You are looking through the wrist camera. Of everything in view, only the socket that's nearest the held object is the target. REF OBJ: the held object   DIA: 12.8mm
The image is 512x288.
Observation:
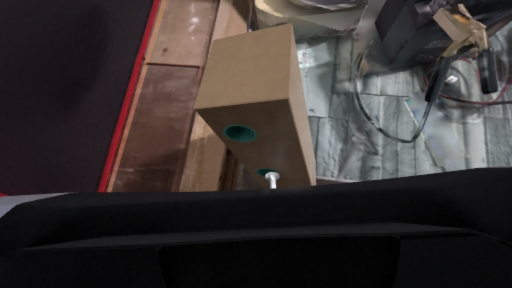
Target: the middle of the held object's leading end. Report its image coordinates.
(272, 175)
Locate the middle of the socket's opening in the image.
(267, 172)
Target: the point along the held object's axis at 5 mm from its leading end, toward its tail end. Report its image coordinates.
(272, 181)
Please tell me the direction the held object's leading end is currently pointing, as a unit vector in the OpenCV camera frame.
[-0.02, -0.81, 0.58]
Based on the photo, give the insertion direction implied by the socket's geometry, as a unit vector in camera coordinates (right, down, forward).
[0.10, -0.88, 0.46]
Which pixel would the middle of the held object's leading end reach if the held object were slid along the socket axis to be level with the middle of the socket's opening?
(272, 172)
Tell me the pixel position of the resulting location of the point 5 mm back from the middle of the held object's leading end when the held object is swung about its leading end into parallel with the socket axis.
(271, 182)
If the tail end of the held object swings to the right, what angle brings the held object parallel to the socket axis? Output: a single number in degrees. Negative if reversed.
-7
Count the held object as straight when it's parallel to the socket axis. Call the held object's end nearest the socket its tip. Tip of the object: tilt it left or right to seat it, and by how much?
Right by 7°
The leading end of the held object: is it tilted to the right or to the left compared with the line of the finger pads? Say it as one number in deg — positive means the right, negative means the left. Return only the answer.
-1
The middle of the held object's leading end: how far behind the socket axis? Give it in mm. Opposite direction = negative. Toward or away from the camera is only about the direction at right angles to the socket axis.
-1
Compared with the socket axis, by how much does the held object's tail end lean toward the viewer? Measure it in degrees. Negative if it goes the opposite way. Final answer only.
8
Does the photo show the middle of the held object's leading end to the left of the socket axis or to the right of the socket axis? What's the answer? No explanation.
Right
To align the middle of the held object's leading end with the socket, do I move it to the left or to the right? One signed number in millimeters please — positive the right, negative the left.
-4
